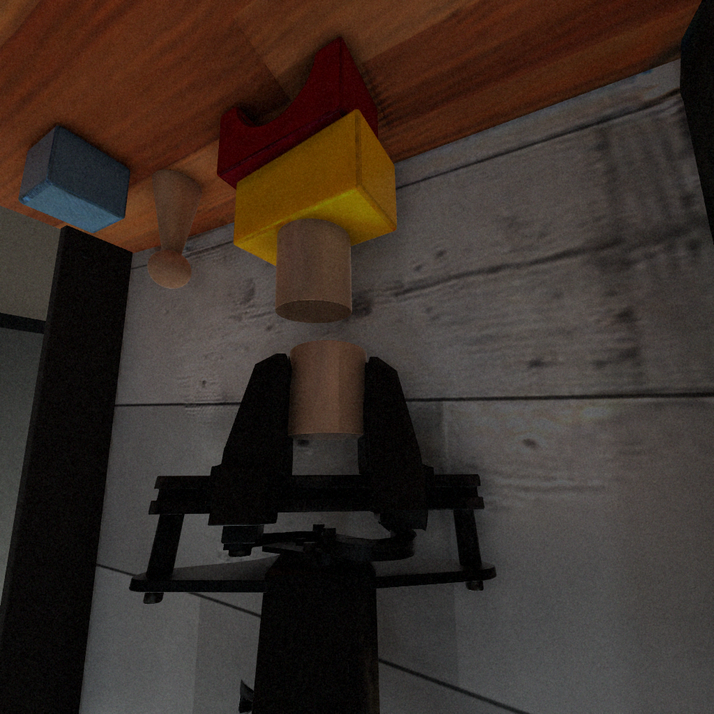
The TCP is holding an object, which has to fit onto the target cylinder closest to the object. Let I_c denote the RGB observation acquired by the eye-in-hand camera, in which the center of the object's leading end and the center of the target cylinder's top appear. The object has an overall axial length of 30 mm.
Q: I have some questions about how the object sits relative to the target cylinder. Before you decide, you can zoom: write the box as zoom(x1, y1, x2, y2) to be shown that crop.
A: zoom(180, 280, 390, 490)
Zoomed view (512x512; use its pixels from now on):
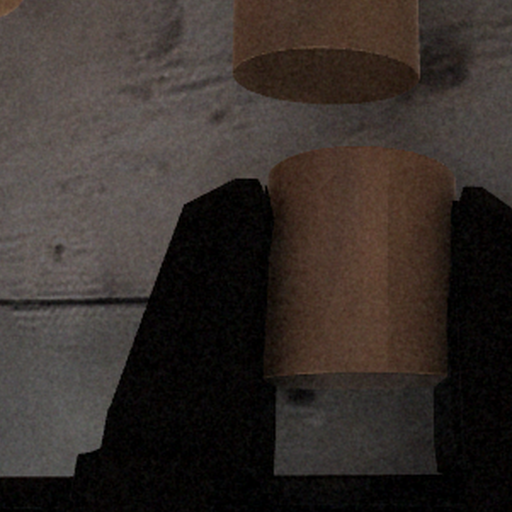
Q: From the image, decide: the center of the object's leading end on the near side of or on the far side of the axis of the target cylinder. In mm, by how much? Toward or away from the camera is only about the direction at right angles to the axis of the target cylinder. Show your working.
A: Leading end at (362, 180), target cylinder at (327, 80)
Gap along the axis ≈ 15.3 mm
Pushed straight on, it lands at (363, 85)
Its miss has a component of 4.0 px to the far side
Scale that way ≈ 1.91 px/mm
Offset = 4.0 / 1.91 = 2.1 mm
So: 2.1 mm to the far side
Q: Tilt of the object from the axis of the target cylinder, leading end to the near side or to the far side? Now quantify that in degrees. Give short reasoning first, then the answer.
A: If it were straight, the object would be seen about 80° from end-on
It's seen about 70° from end-on
Its rear end leans 80 - 70 = 10° to the near side, so its leading end points to the far side
So: 10 deg to the far side
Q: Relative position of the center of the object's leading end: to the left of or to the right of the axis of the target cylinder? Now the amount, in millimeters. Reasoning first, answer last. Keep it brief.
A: Leading end at (362, 180), target cylinder at (327, 80)
Gap along the axis ≈ 15.3 mm
Pushed straight on, it lands at (363, 85)
Its miss has a component of 35.7 px right
Scale that way ≈ 6.43 px/mm
Offset = 35.7 / 6.43 = 5.6 mm
So: 5.6 mm right
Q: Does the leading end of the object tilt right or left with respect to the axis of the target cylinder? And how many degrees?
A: 1 deg right
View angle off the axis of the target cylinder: 73 deg
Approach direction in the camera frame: [-0.01, -0.99, 0.16]
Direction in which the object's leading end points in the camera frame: [-0.02, -0.94, 0.33]
